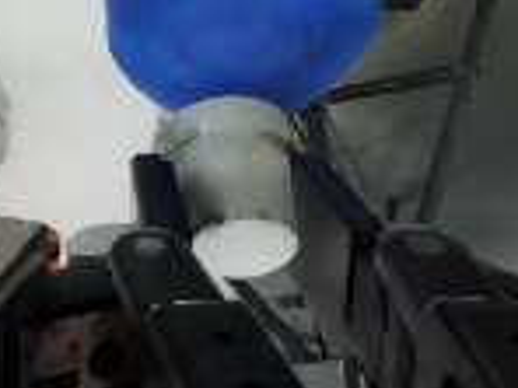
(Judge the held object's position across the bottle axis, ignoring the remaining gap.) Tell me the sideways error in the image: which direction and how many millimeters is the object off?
Left, 7 mm
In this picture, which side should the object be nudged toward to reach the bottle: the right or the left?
It should be nudged toward the right.
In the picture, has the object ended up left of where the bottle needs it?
Yes
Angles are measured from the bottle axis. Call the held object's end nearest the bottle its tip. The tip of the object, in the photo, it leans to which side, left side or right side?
left
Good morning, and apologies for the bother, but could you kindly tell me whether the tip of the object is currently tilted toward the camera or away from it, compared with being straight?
Away
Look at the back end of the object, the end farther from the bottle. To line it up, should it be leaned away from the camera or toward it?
Away
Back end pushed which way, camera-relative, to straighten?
Away from the camera.
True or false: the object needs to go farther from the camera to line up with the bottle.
False
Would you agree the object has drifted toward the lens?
No
